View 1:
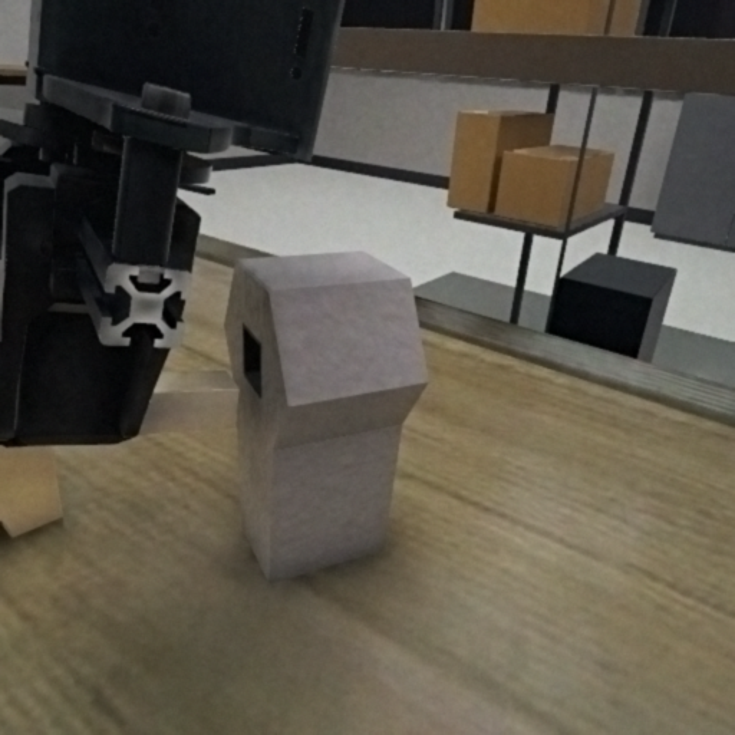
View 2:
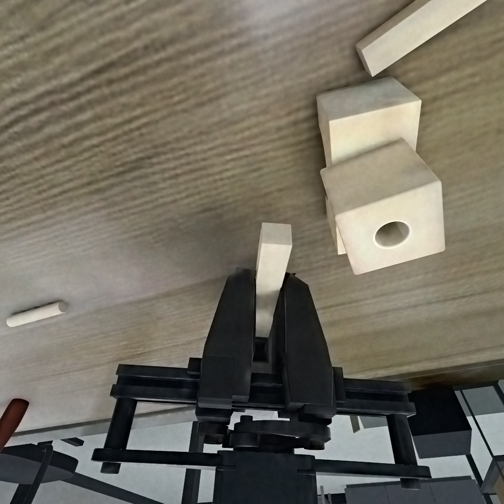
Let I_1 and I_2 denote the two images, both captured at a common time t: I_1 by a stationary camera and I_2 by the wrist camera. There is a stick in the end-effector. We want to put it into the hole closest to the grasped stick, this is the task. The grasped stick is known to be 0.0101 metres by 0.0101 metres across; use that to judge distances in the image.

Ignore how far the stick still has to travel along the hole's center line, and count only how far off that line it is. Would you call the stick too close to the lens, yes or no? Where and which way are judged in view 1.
No
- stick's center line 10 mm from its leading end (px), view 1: x=186, y=400
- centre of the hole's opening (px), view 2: x=254, y=349
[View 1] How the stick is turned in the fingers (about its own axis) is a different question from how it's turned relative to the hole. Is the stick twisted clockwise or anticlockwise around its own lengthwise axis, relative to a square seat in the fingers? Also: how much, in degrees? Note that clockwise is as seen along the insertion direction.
0°
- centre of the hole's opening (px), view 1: x=252, y=360
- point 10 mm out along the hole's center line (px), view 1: x=207, y=366
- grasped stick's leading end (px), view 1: x=230, y=398
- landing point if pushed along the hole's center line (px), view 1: x=250, y=395
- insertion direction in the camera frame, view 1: [0.89, -0.14, 0.44]
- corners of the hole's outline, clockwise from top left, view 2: x=243, y=338, x=266, y=339, x=266, y=361, x=242, y=359
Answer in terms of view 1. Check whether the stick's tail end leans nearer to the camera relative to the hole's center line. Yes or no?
yes
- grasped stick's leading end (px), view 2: x=258, y=327
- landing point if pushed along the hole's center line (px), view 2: x=257, y=332
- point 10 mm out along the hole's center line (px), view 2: x=257, y=338
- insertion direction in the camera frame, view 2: [-0.10, 0.74, 0.67]
